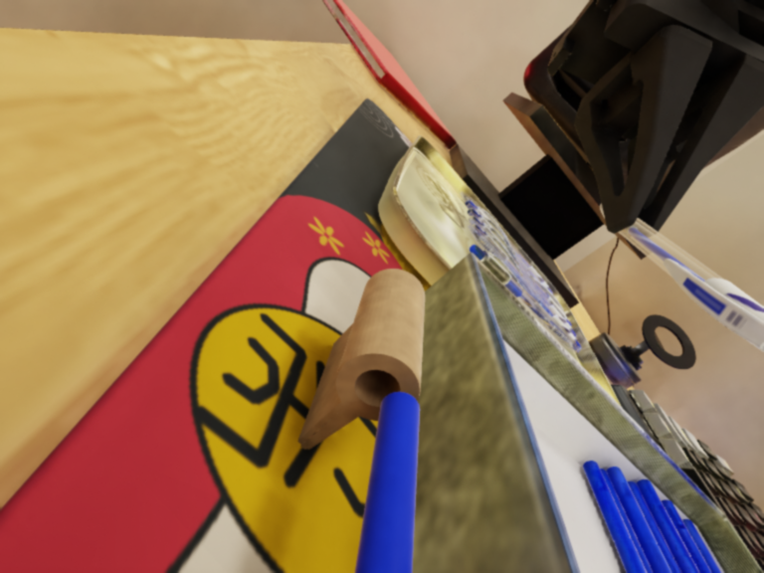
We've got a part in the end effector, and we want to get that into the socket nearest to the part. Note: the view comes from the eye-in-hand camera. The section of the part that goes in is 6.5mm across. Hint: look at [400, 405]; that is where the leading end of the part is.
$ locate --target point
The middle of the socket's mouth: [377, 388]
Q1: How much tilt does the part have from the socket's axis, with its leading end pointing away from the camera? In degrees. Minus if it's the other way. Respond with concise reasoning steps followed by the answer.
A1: If it were straight, the part would be seen about 41° from end-on
It's seen about 44° from end-on
Its back end leans 44 - 41 = 3° farther from the camera, so its leading end points closer to the camera
=> -3

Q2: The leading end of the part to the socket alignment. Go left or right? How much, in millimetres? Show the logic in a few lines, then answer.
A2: Leading end at [400, 405], socket at [377, 388]
Gap along the axis ≈ 3.6 mm
Pushed straight in, it lands at [401, 391]
Its miss has a component of 24.6 px right
Scale that way ≈ 5.75 px/mm
Offset = 24.6 / 5.75 = 4.3 mm
=> Left, 4.3 mm
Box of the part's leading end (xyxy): [381, 390, 419, 419]
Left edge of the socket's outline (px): [354, 385]
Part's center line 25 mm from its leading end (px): [385, 555]
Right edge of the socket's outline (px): [400, 392]
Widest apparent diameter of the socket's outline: 46 px
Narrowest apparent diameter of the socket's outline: 36 px
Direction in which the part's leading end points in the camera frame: [0.11, -0.48, 0.87]
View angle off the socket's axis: 40°
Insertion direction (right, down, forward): [0.11, -0.44, 0.89]
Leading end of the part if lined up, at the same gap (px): [374, 402]
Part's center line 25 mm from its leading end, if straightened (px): [384, 549]
